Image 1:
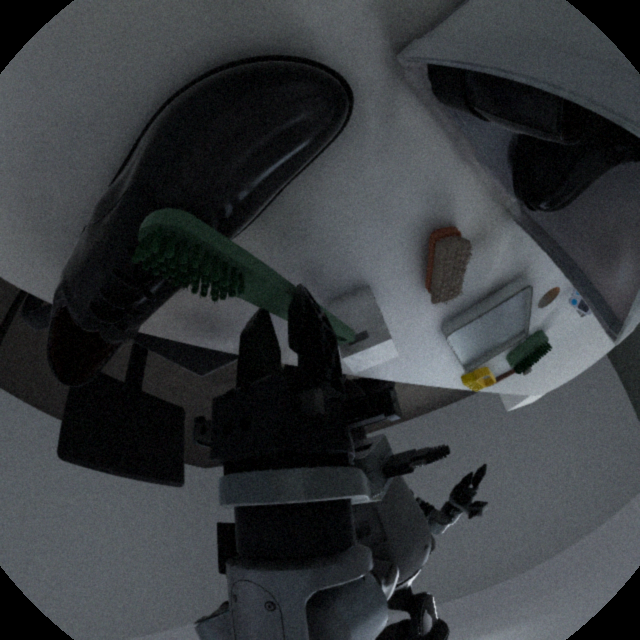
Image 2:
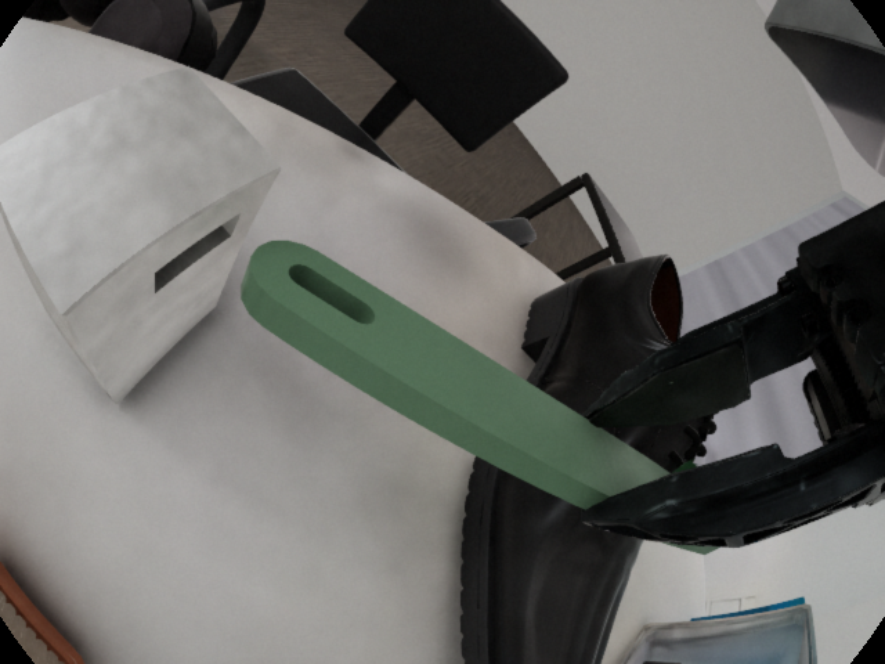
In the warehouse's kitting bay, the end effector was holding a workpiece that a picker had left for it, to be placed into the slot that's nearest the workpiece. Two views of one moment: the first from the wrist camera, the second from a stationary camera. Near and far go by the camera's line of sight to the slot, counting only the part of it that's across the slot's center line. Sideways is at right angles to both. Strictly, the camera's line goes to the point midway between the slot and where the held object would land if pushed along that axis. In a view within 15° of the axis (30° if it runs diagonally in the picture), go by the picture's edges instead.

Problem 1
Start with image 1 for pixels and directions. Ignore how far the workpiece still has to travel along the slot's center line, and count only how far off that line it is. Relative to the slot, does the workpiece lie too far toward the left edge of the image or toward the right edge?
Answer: It lies too far toward the left edge.
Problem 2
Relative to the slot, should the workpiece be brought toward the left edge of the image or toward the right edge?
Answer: It should be brought toward the right edge.
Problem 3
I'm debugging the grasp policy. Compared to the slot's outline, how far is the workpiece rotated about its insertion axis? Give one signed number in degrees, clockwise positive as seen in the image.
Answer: 17.0°
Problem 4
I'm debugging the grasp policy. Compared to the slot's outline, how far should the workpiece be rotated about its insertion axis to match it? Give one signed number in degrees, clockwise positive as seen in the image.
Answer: -17.0°
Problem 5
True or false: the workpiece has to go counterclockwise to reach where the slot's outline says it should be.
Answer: True.
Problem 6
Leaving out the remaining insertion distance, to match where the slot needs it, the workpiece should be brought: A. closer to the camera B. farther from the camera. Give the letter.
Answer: B
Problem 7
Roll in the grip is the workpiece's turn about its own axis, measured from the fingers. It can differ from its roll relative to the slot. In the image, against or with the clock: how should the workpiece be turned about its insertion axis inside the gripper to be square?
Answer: against the clock
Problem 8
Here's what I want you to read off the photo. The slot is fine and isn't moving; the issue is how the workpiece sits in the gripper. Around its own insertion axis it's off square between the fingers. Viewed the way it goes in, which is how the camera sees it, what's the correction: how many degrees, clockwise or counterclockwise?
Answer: 14.8 degrees counterclockwise
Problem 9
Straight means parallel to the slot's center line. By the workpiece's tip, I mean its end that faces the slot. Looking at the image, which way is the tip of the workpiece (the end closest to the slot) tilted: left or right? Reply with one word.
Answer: right
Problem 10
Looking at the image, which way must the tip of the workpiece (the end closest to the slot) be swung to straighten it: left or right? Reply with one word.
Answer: left
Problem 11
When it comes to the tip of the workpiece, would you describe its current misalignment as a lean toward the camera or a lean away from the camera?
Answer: Away
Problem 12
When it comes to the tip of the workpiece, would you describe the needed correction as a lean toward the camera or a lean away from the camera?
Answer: Toward
